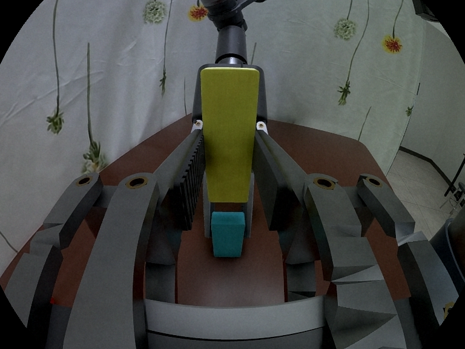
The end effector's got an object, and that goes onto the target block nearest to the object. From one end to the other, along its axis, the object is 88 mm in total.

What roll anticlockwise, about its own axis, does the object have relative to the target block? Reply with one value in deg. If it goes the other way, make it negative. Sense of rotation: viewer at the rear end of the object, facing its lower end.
-0.7
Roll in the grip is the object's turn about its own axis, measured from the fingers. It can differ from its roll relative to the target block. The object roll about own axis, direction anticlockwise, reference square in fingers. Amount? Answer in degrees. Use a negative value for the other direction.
-0.8
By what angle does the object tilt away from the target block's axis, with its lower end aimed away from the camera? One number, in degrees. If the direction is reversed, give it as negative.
1.2
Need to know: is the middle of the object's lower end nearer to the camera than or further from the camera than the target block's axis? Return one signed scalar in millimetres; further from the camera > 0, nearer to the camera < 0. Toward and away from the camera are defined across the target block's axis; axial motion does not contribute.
-0.7
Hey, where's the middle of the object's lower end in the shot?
(228,196)
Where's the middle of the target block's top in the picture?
(228,217)
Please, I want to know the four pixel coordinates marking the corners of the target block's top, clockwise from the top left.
(212,211), (243,211), (245,224), (211,224)
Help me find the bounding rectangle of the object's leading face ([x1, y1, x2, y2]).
[208, 190, 247, 202]
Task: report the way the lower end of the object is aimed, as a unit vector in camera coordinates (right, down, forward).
[-0.02, 0.79, 0.61]
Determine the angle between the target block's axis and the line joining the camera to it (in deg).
39.9°
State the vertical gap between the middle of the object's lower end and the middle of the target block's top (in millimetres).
25.7 mm
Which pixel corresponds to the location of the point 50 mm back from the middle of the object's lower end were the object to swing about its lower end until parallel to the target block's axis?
(229,134)
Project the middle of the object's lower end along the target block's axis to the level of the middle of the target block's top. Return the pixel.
(227,218)
